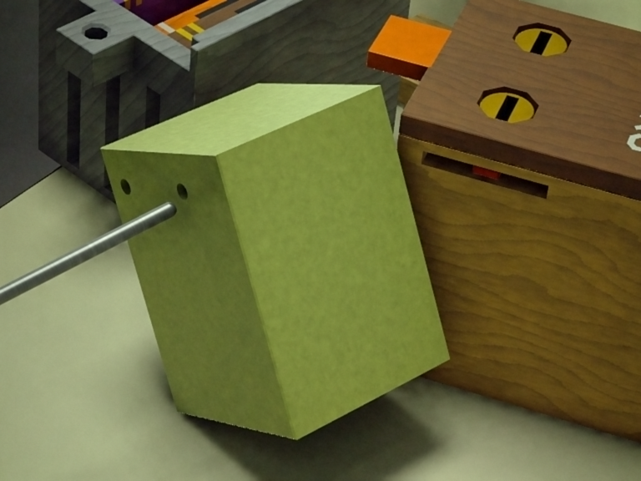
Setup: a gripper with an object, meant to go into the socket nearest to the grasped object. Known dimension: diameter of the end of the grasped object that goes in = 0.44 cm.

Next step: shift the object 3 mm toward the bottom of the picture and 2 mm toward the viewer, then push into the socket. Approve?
Not yet. That move goes the wrong way. Swing the object's rear end 3° toward the top of the picture and 9° toward the viewer, pivoting on its leading end. Move the object 3 mm toward the top of the picture and 2 mm toward the viewer. Then guide it straight in.
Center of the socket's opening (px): (182, 191)
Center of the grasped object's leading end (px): (175, 206)
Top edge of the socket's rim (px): (178, 183)
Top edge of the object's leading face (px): (172, 200)
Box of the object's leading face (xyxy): [171, 200, 179, 213]
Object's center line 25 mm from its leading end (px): (99, 245)
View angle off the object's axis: 70°
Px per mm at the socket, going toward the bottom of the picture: 3.6
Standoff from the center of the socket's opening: 3 mm
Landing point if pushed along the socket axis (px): (183, 203)
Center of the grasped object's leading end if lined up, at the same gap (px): (174, 195)
